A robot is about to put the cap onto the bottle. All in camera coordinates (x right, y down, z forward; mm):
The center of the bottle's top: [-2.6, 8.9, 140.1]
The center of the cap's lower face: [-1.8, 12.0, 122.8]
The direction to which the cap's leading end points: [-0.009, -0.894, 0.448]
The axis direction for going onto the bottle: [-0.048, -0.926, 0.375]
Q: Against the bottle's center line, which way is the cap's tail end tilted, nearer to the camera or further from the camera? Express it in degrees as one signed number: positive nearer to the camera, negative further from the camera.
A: 5
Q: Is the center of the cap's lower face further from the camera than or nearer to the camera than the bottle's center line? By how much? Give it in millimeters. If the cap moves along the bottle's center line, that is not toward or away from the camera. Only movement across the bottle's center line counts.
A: 14.9 mm nearer
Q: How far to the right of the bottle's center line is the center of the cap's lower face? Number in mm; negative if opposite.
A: 0.3
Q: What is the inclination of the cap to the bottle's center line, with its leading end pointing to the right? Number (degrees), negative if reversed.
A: 2
